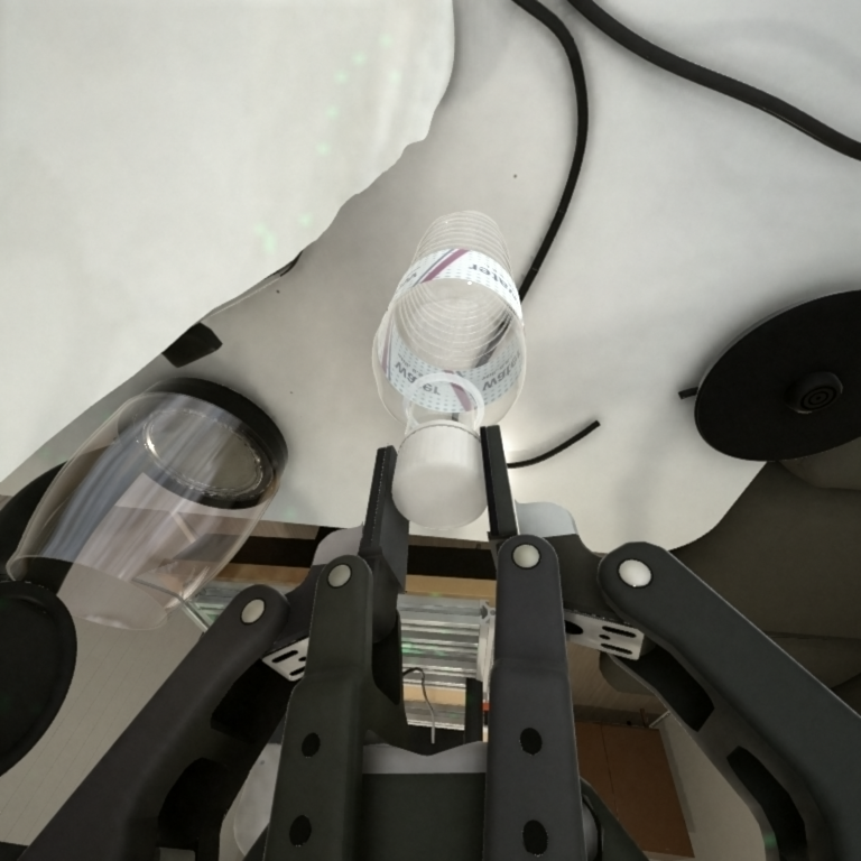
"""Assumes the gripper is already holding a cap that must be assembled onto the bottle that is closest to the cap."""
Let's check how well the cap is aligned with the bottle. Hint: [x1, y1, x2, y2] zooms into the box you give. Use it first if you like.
[360, 400, 510, 550]
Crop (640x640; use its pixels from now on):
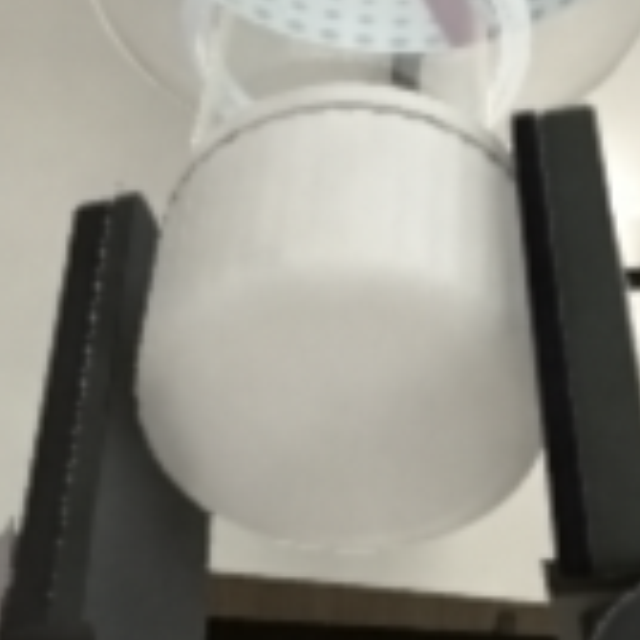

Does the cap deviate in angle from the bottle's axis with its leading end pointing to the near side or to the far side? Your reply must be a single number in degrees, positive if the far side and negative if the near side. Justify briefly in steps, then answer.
If it were straight, the cap would be seen about 44° from end-on
It's seen about 39° from end-on
Its tail end leans 44 - 39 = 5° to the near side, so its leading end points to the far side
Answer: 5

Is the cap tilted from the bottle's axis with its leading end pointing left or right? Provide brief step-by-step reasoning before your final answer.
Leading end at [352, 240]
10 mm back along its center line: [347, 333]
If it were straight, that would be at [340, 341]
The difference has a component of 5.9 px right
At about 14.74 px/mm, that's 5.9 / 14.74 = 0.4 mm
Its tail end leans asin(0.4 / 10) = 2° that way, so its leading end points left
Answer: left

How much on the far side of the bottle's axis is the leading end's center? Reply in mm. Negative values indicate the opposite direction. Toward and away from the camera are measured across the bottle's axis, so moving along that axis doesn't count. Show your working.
Leading end at [352, 240], bottle at [338, 176]
Gap along the axis ≈ 4.6 mm
Pushed straight on, it lands at [357, 197]
Its miss has a component of 17.6 px to the far side
Scale that way ≈ 9.95 px/mm
Offset = 17.6 / 9.95 = 1.8 mm
Answer: 1.8
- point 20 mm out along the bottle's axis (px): [311, 380]
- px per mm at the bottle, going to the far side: 10.0
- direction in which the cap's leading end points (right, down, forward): [0.06, -0.58, 0.81]
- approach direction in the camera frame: [0.11, -0.64, 0.76]
